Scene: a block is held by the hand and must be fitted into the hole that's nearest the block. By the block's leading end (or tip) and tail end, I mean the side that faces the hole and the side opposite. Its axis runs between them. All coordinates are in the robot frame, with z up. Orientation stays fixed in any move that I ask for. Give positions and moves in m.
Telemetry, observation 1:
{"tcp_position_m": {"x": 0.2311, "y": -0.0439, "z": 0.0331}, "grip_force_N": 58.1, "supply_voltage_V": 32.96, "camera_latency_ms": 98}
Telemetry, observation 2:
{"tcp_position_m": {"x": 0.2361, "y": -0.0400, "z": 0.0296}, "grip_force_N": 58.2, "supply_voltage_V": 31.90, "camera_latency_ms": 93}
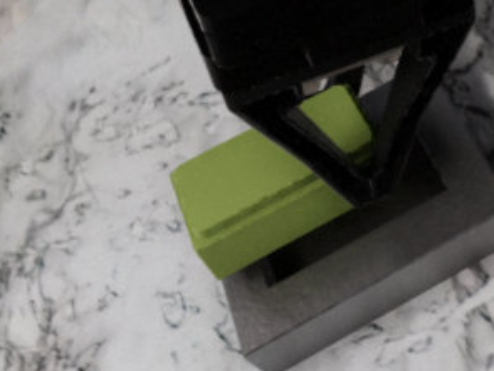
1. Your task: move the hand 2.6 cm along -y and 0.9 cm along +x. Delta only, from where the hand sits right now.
{"x": 0.0090, "y": -0.0260, "z": 0.0000}
